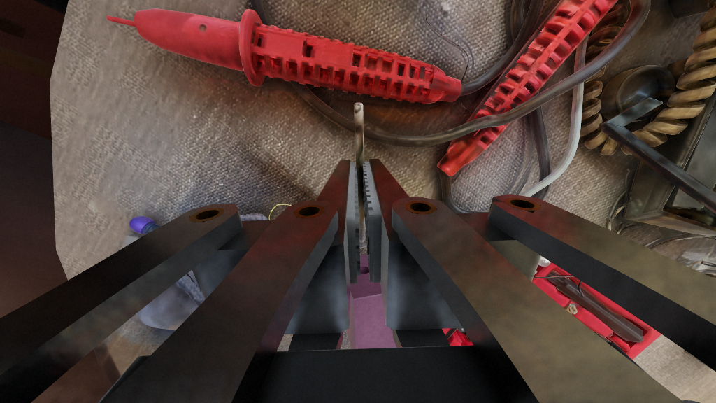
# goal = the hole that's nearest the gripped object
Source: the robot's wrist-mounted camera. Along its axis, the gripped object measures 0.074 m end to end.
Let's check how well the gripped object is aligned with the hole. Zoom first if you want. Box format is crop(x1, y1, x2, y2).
crop(300, 190, 440, 330)
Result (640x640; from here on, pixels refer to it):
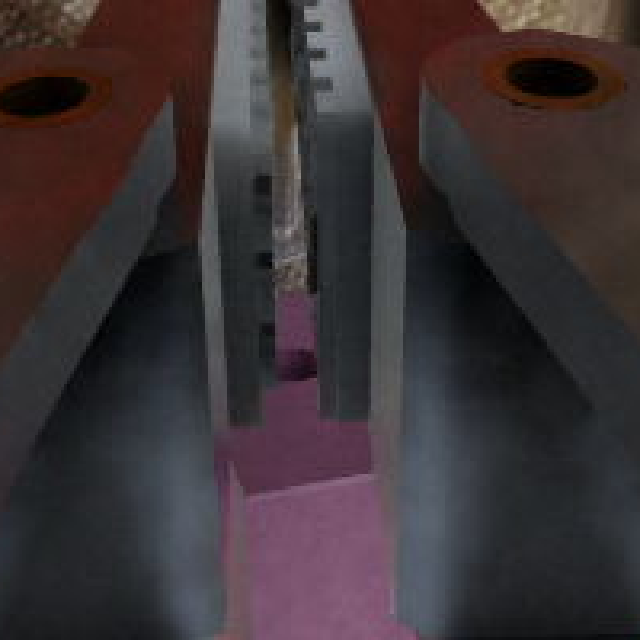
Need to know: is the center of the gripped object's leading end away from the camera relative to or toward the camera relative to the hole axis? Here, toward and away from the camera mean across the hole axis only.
toward
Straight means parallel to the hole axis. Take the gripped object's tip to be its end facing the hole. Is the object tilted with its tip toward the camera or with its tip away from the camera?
It's tilted 18° with its tip away from the camera.
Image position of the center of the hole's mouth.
(291,364)
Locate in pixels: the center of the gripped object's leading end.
(283,250)
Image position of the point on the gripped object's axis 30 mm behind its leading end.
(278,41)
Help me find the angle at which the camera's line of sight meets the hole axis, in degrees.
59°
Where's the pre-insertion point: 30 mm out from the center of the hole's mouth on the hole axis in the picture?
(286,154)
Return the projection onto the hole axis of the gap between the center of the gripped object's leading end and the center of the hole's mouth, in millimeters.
20 mm
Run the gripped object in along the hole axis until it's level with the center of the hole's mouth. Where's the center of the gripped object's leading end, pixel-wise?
(287,399)
